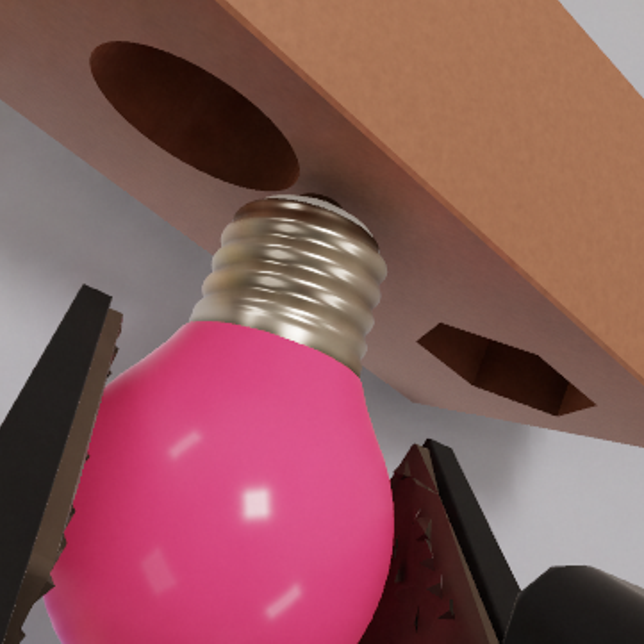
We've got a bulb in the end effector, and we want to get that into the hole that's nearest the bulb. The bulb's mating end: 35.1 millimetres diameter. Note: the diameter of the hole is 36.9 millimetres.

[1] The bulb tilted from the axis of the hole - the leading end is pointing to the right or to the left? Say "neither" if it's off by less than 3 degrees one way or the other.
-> left
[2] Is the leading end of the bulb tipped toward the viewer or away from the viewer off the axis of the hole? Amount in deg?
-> away, 4 degrees
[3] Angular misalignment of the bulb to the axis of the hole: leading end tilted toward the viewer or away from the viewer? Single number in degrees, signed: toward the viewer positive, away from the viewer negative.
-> -4
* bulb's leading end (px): (321, 201)
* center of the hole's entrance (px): (193, 122)
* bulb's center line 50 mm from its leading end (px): (208, 554)
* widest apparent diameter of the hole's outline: 241 px
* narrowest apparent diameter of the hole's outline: 90 px
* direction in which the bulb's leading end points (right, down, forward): [0.27, -0.83, 0.49]
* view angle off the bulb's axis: 65 degrees
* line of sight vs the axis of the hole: 68 degrees
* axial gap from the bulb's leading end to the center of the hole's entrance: 2 mm
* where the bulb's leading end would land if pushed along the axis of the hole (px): (327, 190)
